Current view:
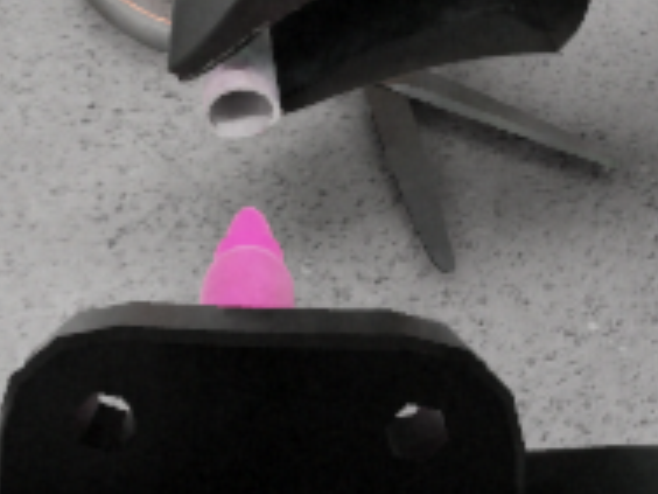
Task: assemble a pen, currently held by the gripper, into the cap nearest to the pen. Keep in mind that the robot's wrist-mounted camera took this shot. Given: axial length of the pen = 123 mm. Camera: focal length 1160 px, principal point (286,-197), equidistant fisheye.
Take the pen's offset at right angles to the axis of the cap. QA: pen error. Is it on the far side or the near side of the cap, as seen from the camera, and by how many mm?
Far side, 2.9 mm
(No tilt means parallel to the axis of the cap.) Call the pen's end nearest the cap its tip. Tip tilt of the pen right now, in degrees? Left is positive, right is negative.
-3.8°
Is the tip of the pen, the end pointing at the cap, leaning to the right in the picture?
Yes
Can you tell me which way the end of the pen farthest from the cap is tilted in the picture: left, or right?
Left
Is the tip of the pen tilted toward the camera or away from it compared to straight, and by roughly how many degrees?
Away from the camera, 22.5°
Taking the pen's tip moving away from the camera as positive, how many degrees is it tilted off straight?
22.5°
